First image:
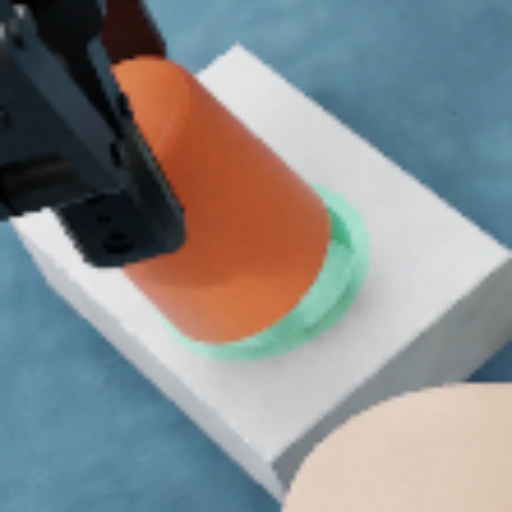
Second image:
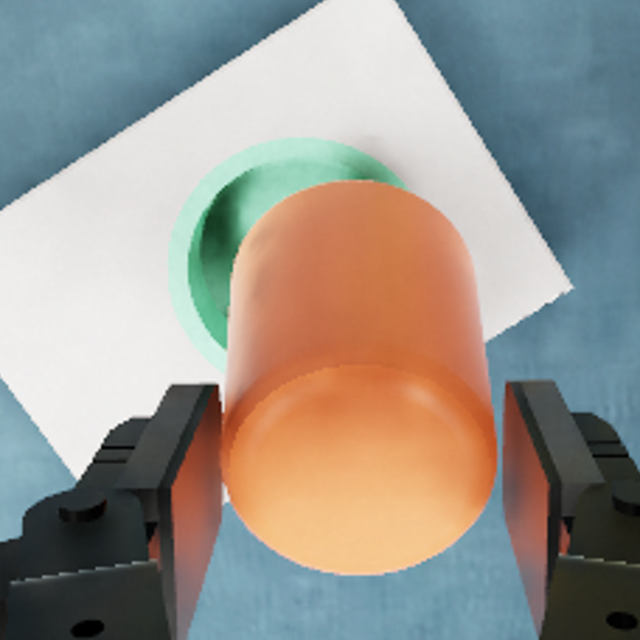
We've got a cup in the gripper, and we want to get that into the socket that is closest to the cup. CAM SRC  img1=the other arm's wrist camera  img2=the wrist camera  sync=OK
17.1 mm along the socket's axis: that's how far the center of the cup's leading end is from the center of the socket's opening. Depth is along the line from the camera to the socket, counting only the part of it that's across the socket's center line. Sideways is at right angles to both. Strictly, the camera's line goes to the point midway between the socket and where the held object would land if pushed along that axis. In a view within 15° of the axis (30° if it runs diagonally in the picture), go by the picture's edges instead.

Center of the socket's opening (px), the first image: (260, 267)
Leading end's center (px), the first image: (245, 259)
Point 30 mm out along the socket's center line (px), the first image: (223, 190)
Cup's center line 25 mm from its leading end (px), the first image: (186, 200)
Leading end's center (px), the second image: (354, 290)
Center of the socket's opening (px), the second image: (302, 270)
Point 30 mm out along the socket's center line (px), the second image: (292, 311)
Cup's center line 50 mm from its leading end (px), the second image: (350, 462)
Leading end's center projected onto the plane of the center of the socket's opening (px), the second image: (354, 269)
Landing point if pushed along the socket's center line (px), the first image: (266, 301)
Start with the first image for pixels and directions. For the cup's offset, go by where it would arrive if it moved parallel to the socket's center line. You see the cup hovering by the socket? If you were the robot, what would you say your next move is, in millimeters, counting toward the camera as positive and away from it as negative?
-10.4 mm
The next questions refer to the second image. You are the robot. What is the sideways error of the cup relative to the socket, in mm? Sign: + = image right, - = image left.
+10.7 mm
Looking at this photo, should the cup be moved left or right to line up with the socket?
It should be moved left.
